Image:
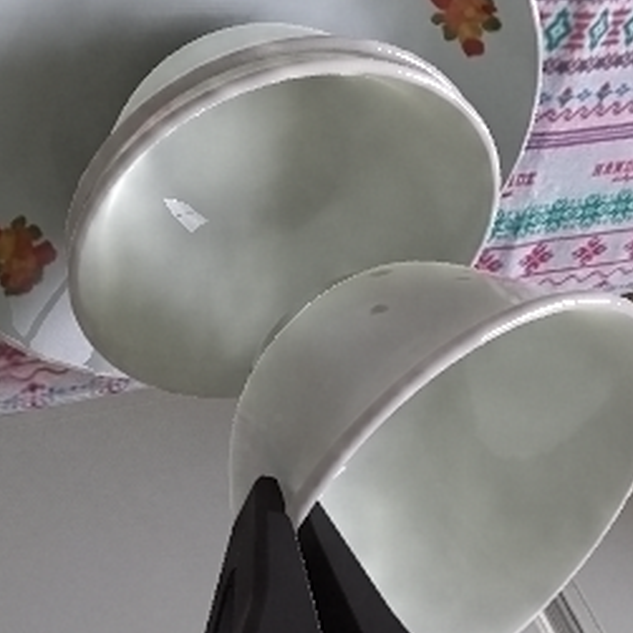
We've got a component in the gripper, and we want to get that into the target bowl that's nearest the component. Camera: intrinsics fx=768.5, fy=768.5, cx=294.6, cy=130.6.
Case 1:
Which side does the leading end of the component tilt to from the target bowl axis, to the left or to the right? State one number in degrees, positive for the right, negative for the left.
-15

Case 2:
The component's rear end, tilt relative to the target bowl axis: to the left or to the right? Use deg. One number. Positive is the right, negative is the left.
+15

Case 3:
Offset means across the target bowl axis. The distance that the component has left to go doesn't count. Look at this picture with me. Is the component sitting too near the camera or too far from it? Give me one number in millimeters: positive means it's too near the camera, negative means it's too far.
-29.7 mm

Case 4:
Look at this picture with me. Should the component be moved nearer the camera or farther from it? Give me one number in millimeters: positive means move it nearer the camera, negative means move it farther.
+29.7 mm

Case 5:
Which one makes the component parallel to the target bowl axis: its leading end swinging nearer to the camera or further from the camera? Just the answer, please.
Nearer
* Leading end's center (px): (339, 360)
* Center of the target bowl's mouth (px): (300, 256)
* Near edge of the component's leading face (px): (308, 293)
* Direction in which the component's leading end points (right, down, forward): [-0.49, -0.39, 0.78]
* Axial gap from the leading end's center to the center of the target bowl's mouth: 11.3 mm
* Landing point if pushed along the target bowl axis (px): (325, 327)
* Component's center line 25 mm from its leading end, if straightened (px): (376, 447)
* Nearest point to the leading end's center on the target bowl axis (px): (314, 290)
